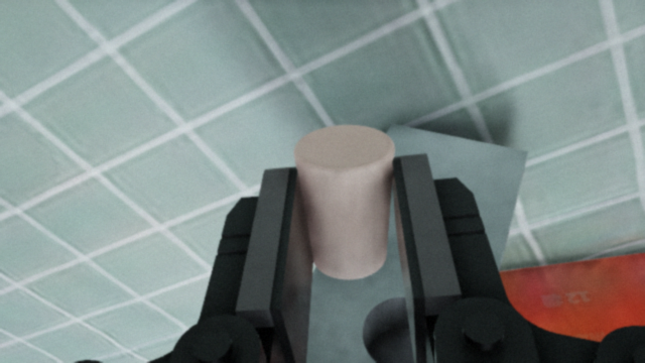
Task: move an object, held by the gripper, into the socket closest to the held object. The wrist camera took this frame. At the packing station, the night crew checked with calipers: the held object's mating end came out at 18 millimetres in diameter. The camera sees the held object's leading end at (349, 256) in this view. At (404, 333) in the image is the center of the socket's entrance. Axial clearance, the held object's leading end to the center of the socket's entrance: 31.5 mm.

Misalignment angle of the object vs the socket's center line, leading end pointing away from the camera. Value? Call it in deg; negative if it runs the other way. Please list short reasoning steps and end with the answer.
Leading end at (349, 256)
20 mm back along its center line: (345, 176)
If it were straight, that would be at (344, 192)
The difference has a component of 18.5 px away from the camera
At about 3.71 px/mm, that's 18.5 / 3.71 = 5.0 mm
Its rear end leans asin(5.0 / 20) = 14° that way, so its leading end points toward the camera
Answer: -14
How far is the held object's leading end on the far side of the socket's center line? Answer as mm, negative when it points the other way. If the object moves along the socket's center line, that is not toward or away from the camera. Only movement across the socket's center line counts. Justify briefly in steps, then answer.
Leading end at (349, 256), socket at (404, 333)
Gap along the axis ≈ 31.5 mm
Pushed straight in, it lands at (354, 330)
Its miss has a component of 1.9 px away from the camera
Scale that way ≈ 3.55 px/mm
Offset = 1.9 / 3.55 = 0.5 mm
Answer: 0.5
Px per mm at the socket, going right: 4.0
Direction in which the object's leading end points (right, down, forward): [0.06, 0.86, 0.51]
